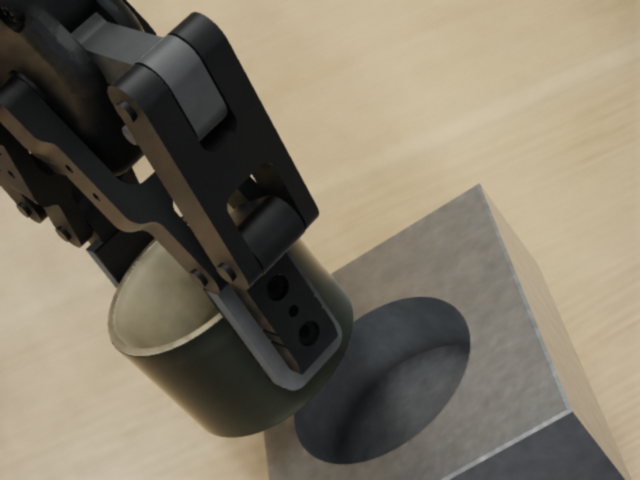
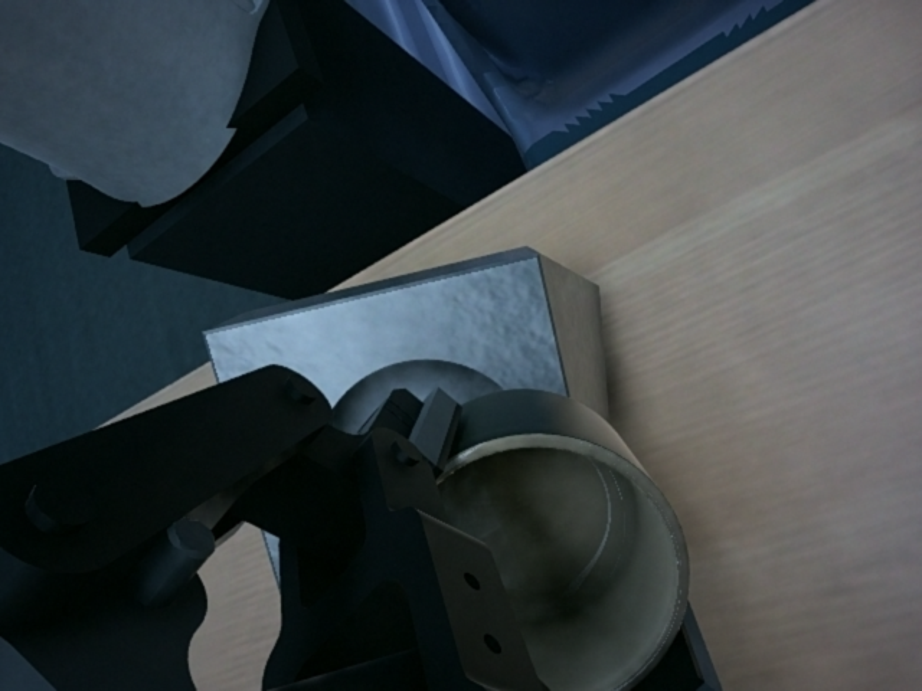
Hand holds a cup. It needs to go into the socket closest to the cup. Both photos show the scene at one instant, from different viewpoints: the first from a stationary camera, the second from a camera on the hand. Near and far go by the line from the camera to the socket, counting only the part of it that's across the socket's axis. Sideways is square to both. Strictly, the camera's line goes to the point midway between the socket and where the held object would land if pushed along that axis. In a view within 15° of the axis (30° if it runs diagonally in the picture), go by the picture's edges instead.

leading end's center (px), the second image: (521, 503)
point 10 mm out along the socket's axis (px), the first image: (360, 355)
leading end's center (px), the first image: (272, 358)
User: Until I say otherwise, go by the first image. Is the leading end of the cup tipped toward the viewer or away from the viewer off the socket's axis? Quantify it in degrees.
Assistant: 0°
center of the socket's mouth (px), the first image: (379, 377)
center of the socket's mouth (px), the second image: (427, 469)
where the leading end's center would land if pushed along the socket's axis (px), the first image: (312, 400)
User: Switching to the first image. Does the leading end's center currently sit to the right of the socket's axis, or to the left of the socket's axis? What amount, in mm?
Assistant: left, 18.6 mm
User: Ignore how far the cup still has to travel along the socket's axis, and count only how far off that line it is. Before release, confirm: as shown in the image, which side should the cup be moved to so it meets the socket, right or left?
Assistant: Right
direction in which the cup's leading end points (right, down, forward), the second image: [0.01, -0.17, 0.98]
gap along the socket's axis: 20.3 mm
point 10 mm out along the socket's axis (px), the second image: (425, 482)
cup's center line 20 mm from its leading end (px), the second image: (527, 539)
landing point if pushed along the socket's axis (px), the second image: (515, 473)
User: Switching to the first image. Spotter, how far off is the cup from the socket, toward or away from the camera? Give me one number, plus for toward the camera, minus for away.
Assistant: -13.4 mm
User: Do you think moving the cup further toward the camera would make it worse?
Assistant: No
